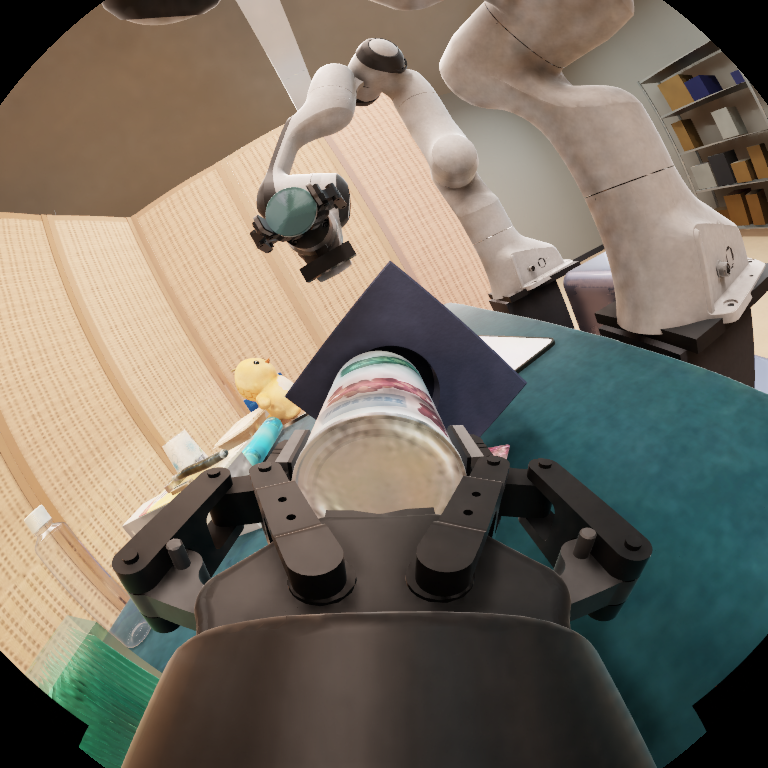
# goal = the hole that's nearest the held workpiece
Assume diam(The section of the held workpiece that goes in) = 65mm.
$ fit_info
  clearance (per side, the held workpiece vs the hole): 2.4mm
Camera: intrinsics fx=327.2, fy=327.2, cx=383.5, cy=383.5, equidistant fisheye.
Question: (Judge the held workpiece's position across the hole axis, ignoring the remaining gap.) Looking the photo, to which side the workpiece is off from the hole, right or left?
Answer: Left
